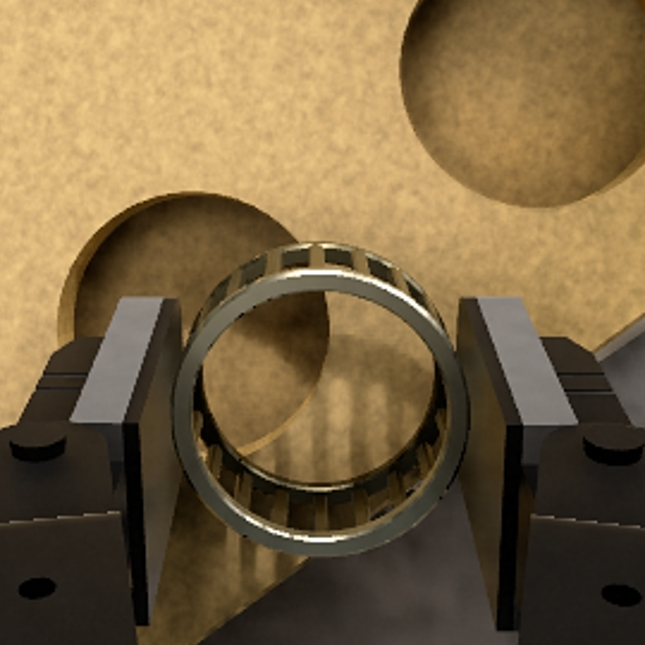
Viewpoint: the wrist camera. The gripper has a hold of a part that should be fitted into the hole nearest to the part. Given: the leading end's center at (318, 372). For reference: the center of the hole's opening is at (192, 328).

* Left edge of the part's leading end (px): (184, 372)
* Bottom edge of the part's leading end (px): (317, 499)
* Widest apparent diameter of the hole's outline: 274 px
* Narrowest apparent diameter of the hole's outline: 270 px
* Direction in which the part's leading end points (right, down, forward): [0.06, -0.19, 0.98]
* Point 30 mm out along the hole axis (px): (161, 344)
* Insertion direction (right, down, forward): [0.08, 0.00, 1.00]
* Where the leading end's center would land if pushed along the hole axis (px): (318, 370)
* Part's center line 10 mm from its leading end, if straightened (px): (316, 380)

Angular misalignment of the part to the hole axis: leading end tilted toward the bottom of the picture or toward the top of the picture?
Up

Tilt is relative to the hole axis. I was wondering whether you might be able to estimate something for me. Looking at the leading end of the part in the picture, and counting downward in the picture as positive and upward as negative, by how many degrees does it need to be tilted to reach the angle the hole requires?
+11°

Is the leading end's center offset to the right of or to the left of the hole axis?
Right

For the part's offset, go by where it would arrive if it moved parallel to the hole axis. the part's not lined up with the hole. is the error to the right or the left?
to the right

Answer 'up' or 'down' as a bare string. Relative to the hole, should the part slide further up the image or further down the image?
up

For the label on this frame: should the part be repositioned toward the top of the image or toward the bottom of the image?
Top
